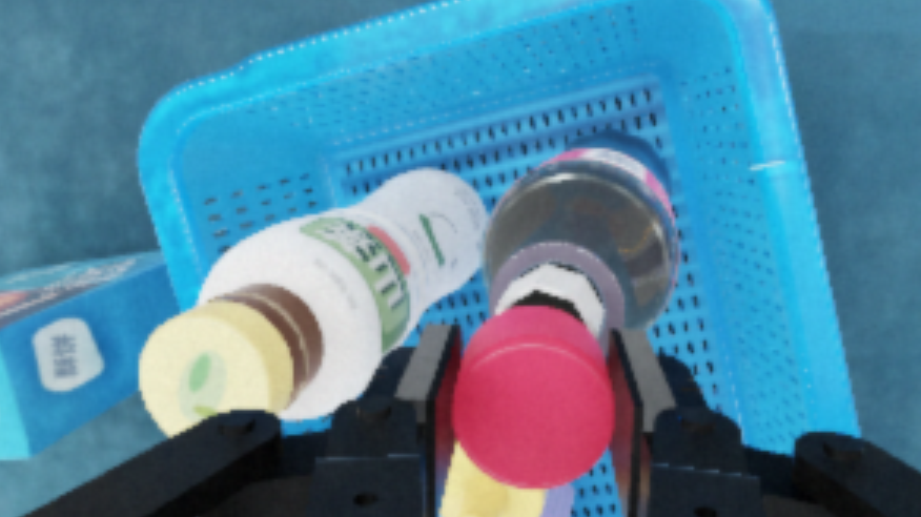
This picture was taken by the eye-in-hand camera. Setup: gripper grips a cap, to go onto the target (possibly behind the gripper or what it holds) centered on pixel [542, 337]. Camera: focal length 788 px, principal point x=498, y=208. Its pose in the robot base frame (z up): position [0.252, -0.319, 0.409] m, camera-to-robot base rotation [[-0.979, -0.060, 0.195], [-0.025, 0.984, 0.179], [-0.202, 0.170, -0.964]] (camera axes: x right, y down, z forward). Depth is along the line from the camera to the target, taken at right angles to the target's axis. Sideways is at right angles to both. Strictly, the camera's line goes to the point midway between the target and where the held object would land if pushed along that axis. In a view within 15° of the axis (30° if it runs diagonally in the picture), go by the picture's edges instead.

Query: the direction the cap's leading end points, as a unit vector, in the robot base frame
[0.16, 0.01, -0.99]
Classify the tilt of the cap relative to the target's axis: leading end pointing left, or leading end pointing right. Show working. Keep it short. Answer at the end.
Leading end at x=533, y=375
20 mm back along its center line: x=533, y=417
If it were straight, that would be at x=515, y=416
The difference has a component of 16.1 px right
At about 5.55 px/mm, that's 16.1 / 5.55 = 2.9 mm
Its tail end leans asin(2.9 / 20) = 8° that way, so its leading end points left
Final answer: left
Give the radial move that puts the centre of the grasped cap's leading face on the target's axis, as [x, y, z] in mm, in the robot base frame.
[0.3, -3.5, 0.0]
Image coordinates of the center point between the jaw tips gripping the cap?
x=534, y=385
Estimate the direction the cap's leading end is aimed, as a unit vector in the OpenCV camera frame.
[0.04, -0.17, 0.99]
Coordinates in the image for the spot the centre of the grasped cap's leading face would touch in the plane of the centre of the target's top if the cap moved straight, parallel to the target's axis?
x=543, y=352
